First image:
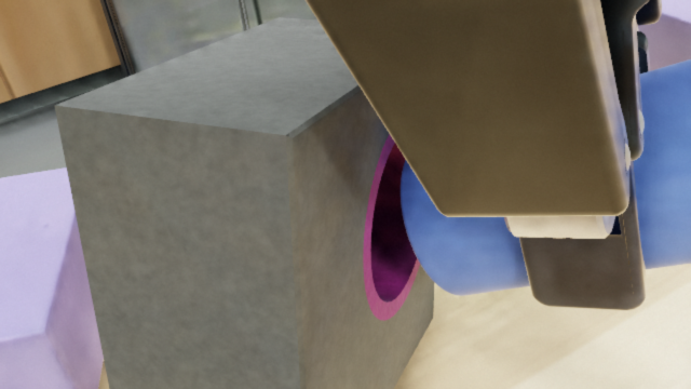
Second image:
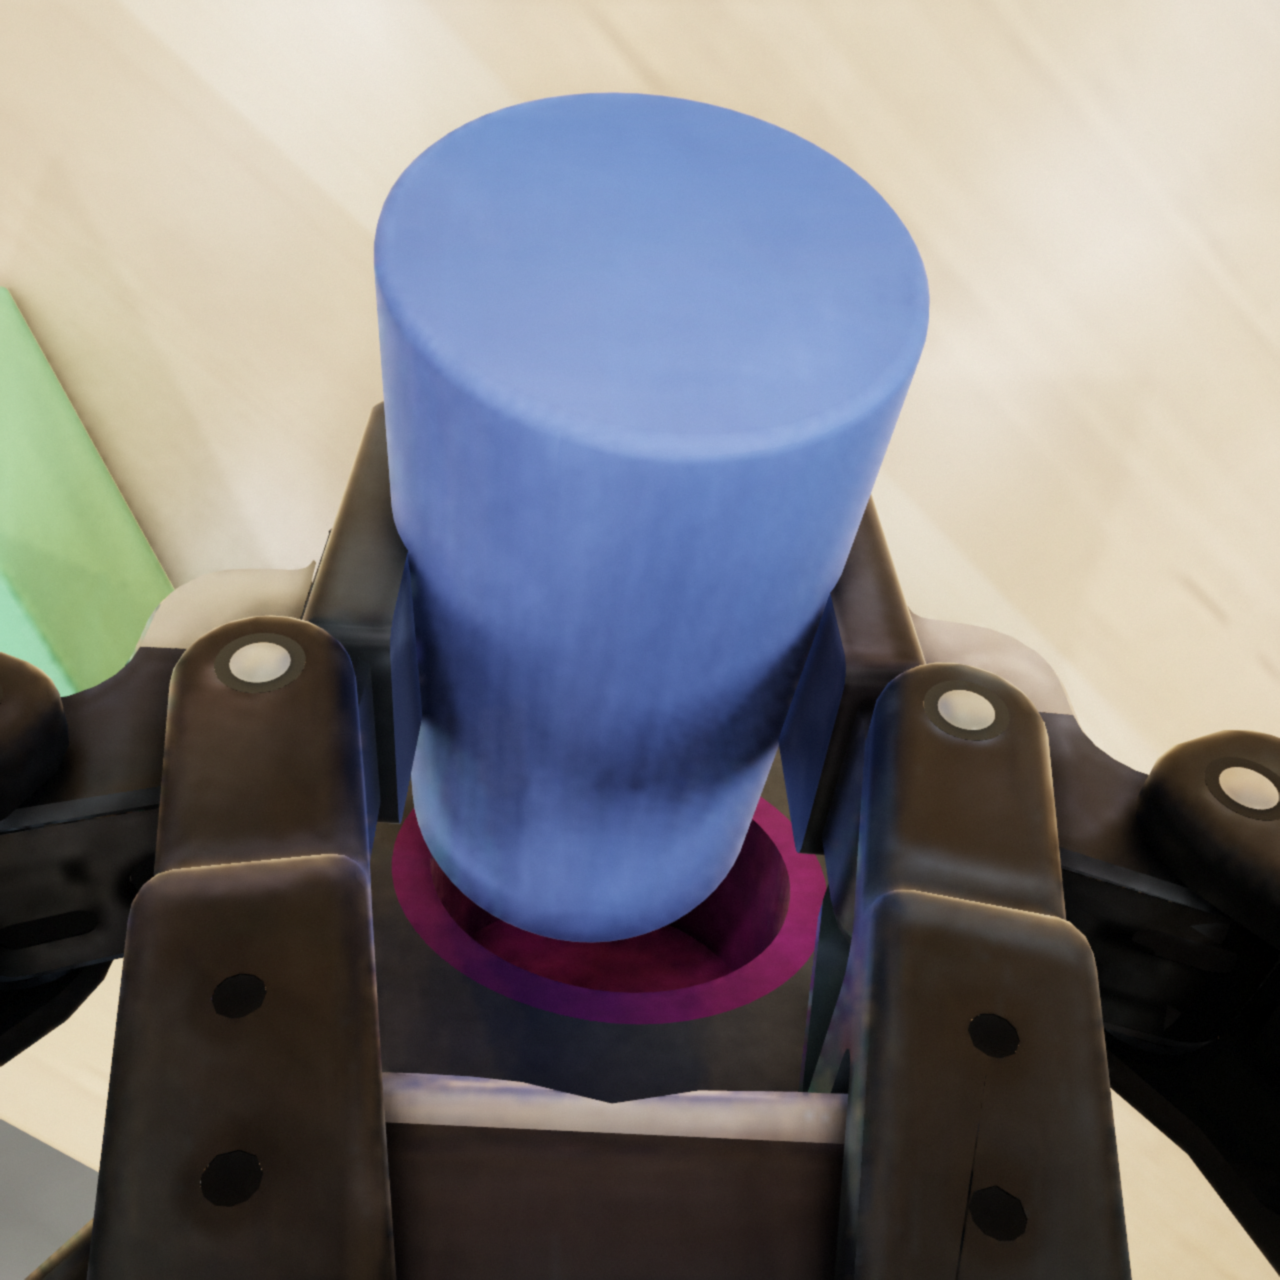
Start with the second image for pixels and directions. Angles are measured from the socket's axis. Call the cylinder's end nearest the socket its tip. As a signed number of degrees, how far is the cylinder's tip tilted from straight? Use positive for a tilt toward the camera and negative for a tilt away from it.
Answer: -27°
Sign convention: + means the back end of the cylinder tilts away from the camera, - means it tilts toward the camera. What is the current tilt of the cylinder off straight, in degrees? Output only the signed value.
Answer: -27
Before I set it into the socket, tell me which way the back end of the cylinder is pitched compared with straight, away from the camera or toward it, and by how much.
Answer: Toward the camera by 27°
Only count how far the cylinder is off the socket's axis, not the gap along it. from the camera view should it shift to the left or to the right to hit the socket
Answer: to the right
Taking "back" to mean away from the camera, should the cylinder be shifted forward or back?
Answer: forward
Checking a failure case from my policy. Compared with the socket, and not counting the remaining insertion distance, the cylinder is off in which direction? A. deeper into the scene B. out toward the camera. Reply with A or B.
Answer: A
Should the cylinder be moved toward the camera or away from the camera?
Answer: toward the camera
